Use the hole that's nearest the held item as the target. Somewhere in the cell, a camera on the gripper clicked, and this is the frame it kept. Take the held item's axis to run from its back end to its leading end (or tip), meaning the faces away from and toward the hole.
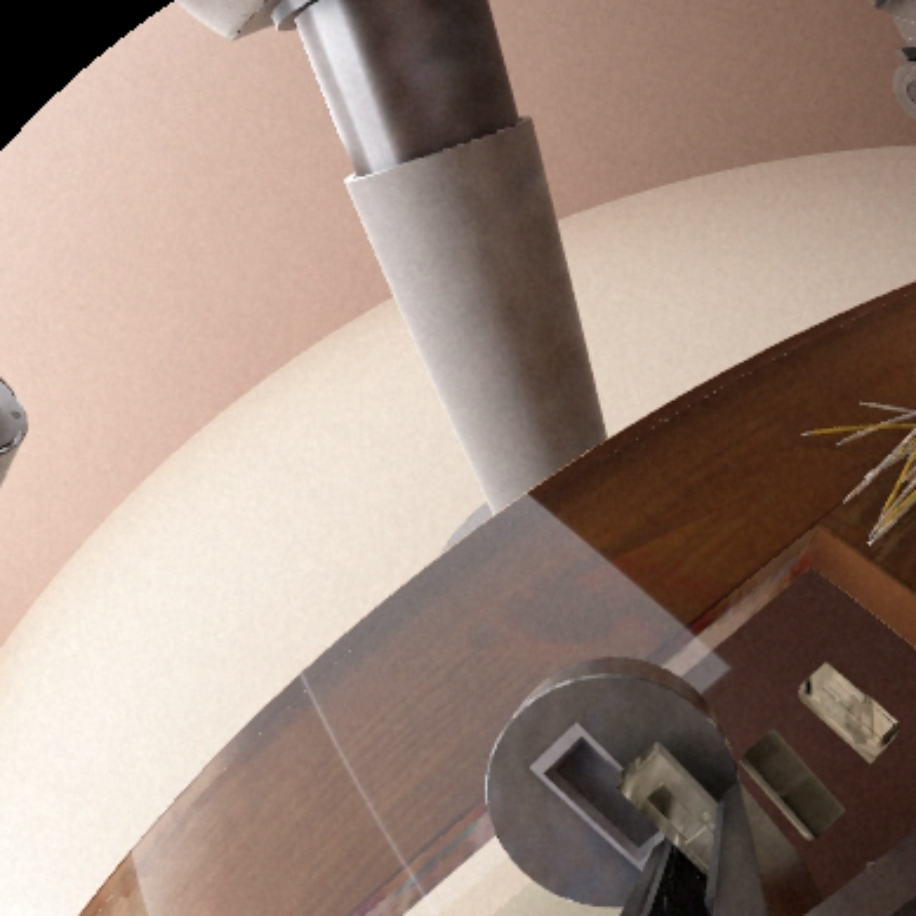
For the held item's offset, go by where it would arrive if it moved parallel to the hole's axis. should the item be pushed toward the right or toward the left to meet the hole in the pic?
toward the left

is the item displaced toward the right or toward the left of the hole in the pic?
toward the right
